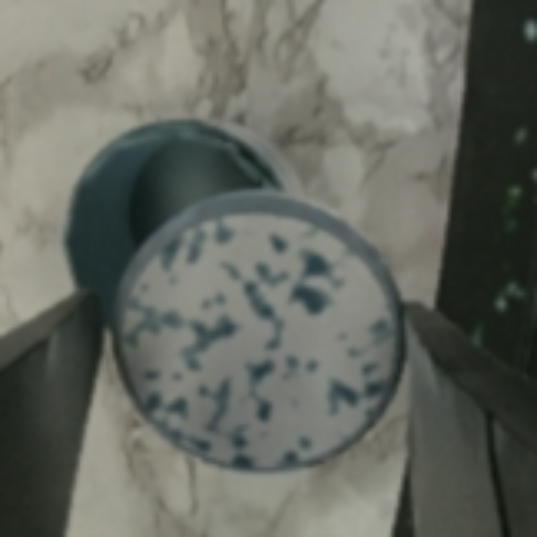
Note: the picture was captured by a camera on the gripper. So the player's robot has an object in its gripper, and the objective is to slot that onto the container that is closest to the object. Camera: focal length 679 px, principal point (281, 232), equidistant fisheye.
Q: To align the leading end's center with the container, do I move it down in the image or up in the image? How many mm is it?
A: up, 16.8 mm
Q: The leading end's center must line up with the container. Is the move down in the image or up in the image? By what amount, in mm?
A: up, 16.8 mm
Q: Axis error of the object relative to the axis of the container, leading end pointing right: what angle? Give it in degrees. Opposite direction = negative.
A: -3.3
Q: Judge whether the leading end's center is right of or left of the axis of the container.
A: right
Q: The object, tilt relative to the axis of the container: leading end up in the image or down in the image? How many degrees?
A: up, 2.0°
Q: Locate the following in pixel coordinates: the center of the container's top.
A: (169, 246)
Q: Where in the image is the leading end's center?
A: (260, 332)
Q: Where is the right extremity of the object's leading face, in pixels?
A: (402, 332)
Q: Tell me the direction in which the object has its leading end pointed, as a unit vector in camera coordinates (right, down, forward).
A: [0.03, -0.19, 0.98]
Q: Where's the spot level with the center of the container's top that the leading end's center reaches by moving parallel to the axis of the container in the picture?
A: (267, 314)
